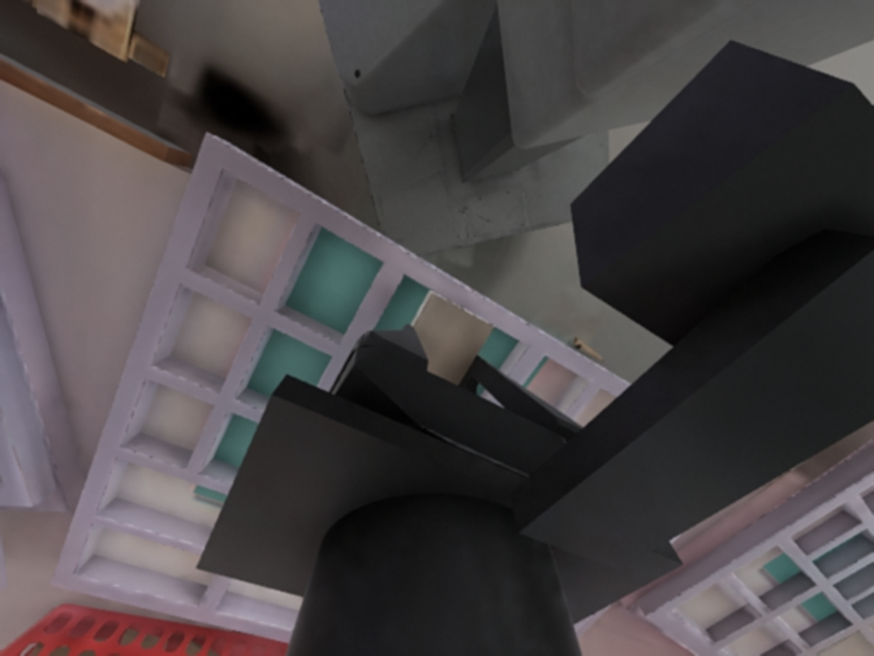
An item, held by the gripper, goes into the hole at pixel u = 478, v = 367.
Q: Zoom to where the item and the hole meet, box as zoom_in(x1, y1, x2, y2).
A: zoom_in(280, 170, 590, 480)
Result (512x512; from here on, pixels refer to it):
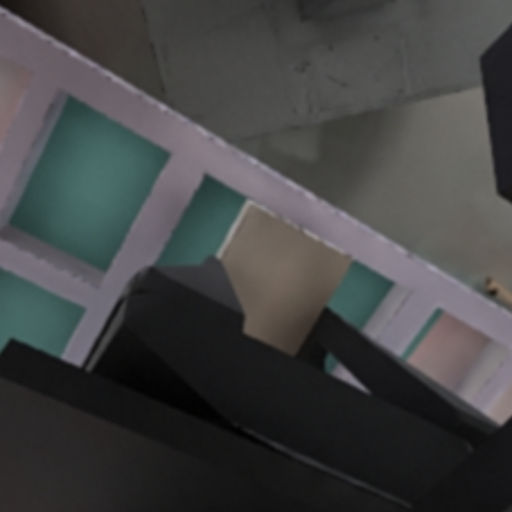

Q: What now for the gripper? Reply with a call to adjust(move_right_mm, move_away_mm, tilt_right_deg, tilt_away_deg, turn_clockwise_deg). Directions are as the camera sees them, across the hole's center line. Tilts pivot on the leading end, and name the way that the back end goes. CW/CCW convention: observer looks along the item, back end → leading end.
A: adjust(20.1, 31.1, -5, 3, 1)

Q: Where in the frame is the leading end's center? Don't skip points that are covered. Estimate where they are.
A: (258, 294)

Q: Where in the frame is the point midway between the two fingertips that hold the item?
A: (259, 297)

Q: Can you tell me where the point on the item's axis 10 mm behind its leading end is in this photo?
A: (262, 304)

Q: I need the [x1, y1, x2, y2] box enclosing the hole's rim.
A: [246, 240, 411, 402]

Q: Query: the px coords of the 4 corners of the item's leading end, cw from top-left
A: (247, 198), (345, 252), (267, 382), (170, 337)

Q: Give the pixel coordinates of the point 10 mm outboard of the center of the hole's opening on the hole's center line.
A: (333, 338)

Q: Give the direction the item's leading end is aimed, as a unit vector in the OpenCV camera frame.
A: [-0.14, -0.24, 0.96]

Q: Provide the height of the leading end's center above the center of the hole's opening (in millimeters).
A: 21.9 mm

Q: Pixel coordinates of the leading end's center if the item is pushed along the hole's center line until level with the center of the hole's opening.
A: (253, 272)
